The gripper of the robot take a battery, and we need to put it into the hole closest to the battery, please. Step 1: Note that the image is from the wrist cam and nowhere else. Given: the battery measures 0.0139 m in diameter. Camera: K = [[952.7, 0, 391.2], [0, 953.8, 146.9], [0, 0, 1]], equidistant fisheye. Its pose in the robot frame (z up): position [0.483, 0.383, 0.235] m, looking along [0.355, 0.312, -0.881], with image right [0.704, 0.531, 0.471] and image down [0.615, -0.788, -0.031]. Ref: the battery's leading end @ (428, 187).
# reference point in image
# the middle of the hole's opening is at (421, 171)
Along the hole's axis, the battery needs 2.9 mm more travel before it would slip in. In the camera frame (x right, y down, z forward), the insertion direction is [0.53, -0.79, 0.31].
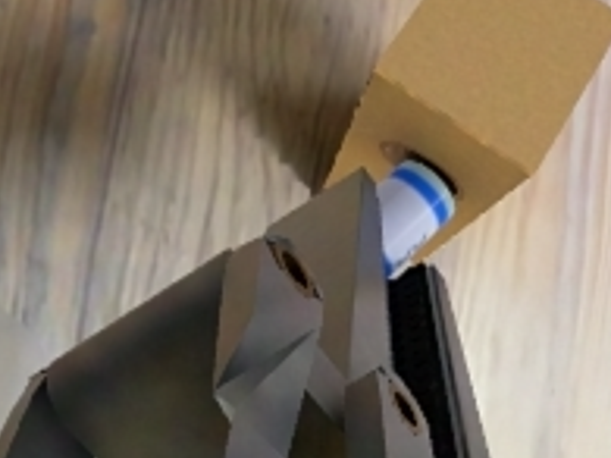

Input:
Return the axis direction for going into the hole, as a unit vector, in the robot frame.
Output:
[0.00, 1.00, 0.00]

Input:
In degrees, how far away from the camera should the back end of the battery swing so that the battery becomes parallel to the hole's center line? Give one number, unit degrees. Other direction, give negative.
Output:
+7

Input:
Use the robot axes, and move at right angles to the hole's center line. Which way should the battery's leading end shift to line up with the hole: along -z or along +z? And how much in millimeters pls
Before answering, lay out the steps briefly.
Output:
Move right ≈ -2.9 mm, along [0.91, 0.00, 0.42]
Move farther from the camera ≈ 2.9 mm, along [0.42, 0.00, -0.91]
z: -2.9 × 0.42 + 2.9 × -0.91 = -3.9 mm
Final answer: 3.9 mm -z

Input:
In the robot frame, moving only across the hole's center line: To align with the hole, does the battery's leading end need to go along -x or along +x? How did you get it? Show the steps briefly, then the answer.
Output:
Move right ≈ -2.9 mm, along [0.91, 0.00, 0.42]
Move farther from the camera ≈ 2.9 mm, along [0.42, 0.00, -0.91]
x: -2.9 × 0.91 + 2.9 × 0.42 = -1.4 mm
Final answer: -x

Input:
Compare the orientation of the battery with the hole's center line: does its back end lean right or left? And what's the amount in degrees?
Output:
12° left

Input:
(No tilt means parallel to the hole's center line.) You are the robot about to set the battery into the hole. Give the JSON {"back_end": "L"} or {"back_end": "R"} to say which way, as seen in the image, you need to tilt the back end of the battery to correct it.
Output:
{"back_end": "R"}

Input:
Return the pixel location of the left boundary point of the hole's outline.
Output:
(386, 148)

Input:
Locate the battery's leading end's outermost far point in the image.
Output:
(420, 199)

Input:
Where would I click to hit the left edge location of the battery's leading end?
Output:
(403, 162)

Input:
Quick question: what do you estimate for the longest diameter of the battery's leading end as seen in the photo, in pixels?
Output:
72

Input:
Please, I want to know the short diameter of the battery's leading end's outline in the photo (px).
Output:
29

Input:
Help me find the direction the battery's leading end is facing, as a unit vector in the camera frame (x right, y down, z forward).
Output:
[0.67, -0.62, 0.41]

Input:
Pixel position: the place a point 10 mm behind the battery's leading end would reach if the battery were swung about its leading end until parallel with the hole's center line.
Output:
(401, 229)

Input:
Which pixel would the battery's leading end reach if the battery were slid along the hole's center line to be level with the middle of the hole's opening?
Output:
(436, 175)
